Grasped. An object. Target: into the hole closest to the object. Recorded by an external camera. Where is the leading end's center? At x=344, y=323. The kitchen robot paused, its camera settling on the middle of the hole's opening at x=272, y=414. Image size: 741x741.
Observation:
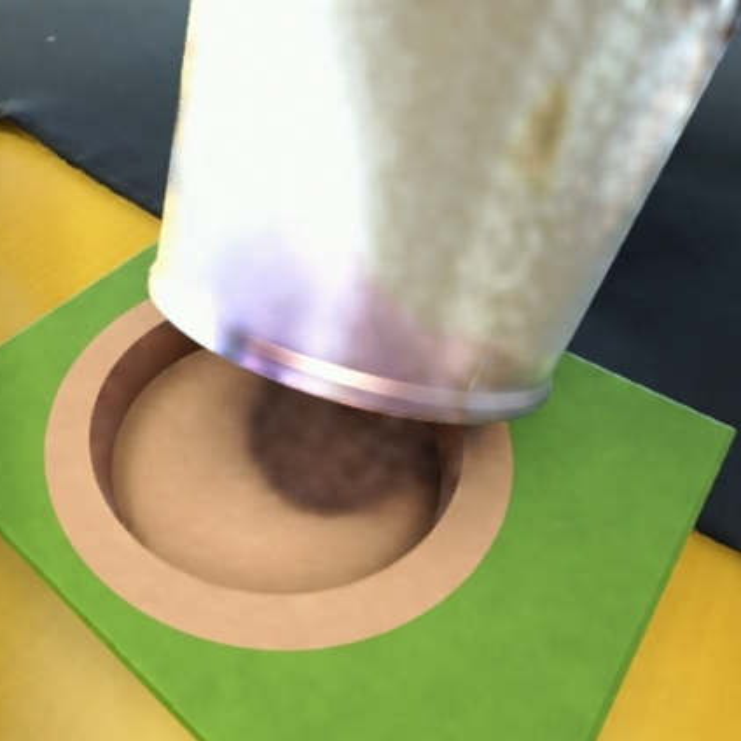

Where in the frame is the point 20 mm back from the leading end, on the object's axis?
x=389, y=179

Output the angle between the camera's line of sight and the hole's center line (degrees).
39

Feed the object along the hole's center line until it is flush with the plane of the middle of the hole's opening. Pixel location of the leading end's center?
x=335, y=380

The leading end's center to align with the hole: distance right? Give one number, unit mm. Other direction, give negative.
-11.9

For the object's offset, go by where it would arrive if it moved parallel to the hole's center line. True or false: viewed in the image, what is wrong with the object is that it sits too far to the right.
True

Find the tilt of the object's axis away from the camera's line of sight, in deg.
75

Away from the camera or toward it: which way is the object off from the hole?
away

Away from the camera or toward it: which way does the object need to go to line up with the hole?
toward

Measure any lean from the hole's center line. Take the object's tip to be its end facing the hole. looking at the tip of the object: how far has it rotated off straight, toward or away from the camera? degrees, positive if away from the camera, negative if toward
-24°
